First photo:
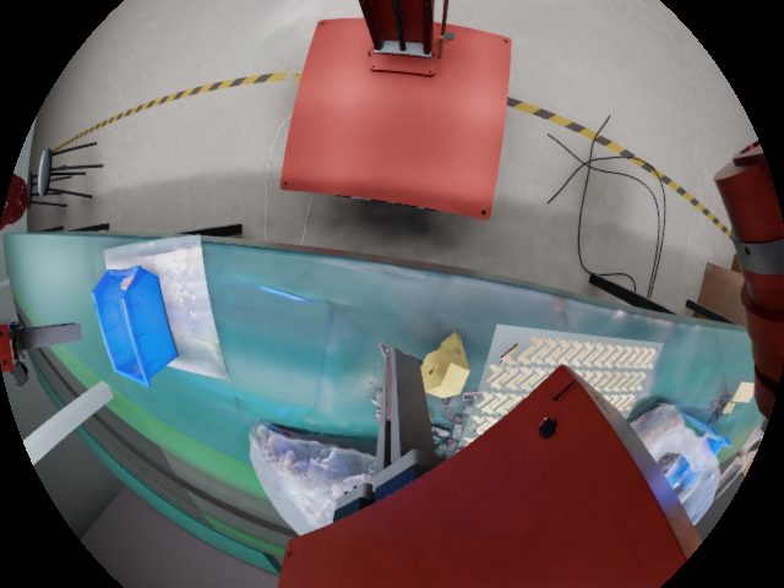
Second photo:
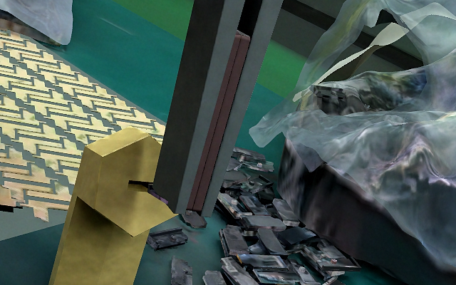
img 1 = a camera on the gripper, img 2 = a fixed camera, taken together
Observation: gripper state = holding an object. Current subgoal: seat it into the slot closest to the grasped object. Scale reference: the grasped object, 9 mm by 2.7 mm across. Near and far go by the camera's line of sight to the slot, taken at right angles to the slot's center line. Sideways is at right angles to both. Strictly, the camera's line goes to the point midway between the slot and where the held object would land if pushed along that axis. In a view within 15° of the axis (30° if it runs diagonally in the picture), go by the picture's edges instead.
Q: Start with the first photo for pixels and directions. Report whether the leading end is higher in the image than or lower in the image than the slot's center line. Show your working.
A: Leading end at [418, 366], slot at [433, 369]
Gap along the axis ≈ 14.3 mm
Pushed straight in, it lands at [433, 372]
Its miss has a component of 2.9 px down in the image
Scale that way ≈ 1.4 px/mm
Offset = 2.9 / 1.4 = 2.1 mm
So: Lower
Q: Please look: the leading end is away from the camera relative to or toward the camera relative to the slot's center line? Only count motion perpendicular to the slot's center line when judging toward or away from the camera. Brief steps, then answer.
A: The first photo: leading end at [418, 366], slot at [433, 369]
The second photo: leading end at [161, 188], slot at [141, 186]
Let g be the gap along the axis, d the offset away from the first photo's camera, and s the offset downward in the first photo
s ≈ 2.1 mm
In the first photo it looks 10.3 mm out along the axis: 0.79 g + 0.61 d = 10.3
In the second photo it looks -2.7 mm across the axis (down is positive): 0.56 d - 0.83 s = -2.7
Solving: g = 14.4 mm, d = -1.7 mm
So: Toward
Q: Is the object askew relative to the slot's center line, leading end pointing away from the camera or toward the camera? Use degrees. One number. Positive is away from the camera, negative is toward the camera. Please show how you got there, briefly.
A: If it were straight, the object would be seen about 56° from end-on
It's seen about 55° from end-on
Its tail end leans 56 - 55 = 1° toward the camera, so its leading end points away from the camera
So: 1
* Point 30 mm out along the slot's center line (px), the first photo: [400, 355]
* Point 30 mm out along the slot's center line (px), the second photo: [176, 207]
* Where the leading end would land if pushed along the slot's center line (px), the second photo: [145, 178]
